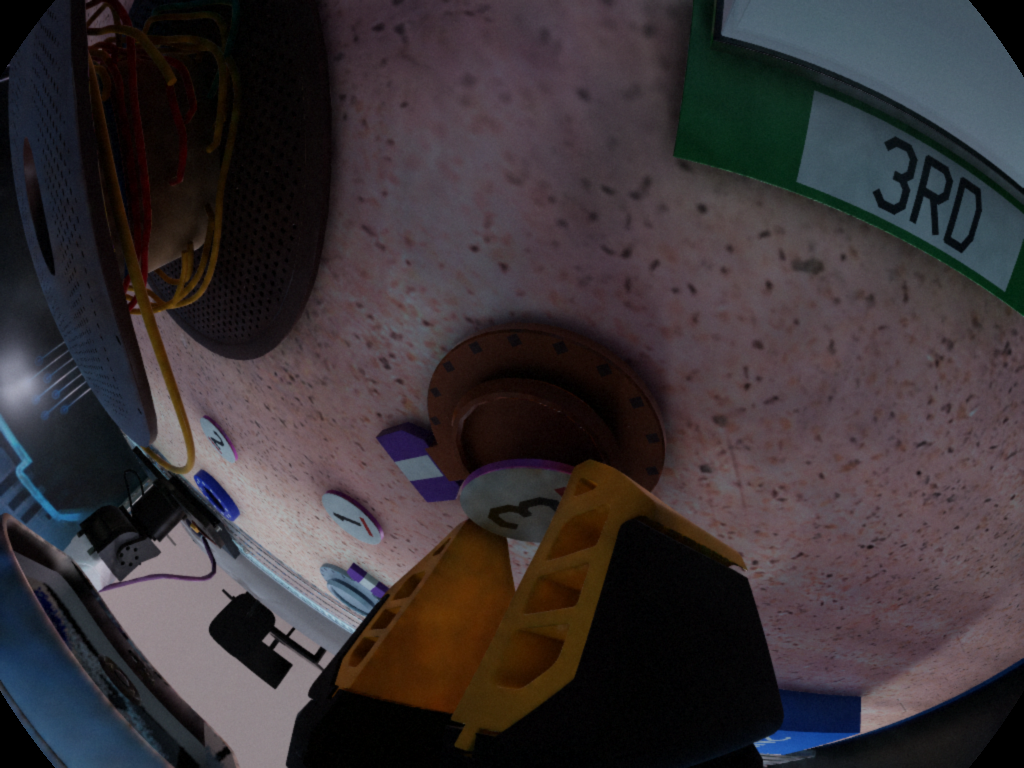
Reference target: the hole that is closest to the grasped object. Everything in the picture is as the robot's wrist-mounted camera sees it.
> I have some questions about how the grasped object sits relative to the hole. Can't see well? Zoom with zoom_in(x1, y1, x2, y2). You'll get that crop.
zoom_in(400, 280, 750, 630)
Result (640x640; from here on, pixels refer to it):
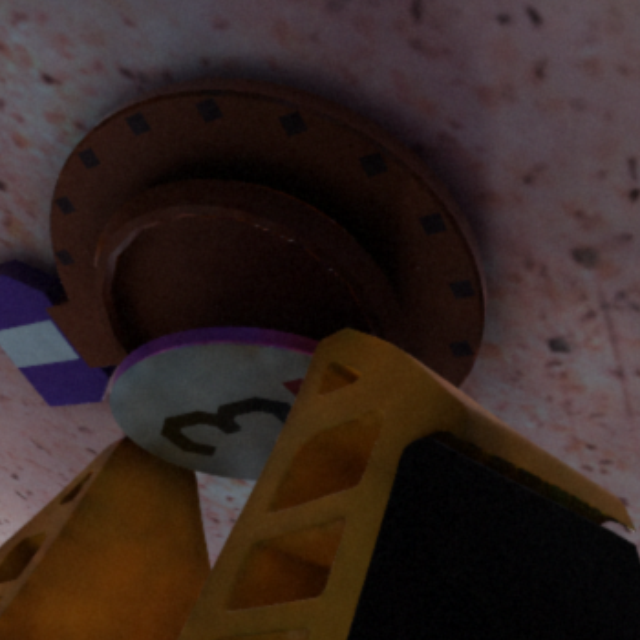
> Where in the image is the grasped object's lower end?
(248, 404)
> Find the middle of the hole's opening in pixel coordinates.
(233, 335)
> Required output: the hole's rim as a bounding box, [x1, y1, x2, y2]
[105, 218, 372, 428]
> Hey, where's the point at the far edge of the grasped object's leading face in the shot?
(215, 458)
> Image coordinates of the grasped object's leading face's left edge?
(114, 375)
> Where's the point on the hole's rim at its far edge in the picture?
(199, 410)
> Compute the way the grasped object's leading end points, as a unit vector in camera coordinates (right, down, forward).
[0.12, -0.68, 0.72]
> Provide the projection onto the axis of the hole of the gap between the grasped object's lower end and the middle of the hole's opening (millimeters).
6.7 mm
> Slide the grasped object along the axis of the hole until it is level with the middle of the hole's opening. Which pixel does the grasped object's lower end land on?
(262, 372)
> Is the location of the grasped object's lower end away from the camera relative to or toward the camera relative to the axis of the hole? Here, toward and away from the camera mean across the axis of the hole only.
away
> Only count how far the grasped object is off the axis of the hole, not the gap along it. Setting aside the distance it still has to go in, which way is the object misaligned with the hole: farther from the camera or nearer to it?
Farther
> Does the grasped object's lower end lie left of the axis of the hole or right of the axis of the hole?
right
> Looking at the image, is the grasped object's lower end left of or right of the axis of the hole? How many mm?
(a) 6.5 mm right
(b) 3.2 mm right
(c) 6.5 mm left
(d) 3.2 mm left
a
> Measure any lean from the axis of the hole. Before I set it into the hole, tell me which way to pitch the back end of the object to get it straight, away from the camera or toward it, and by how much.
Toward the camera by 5°
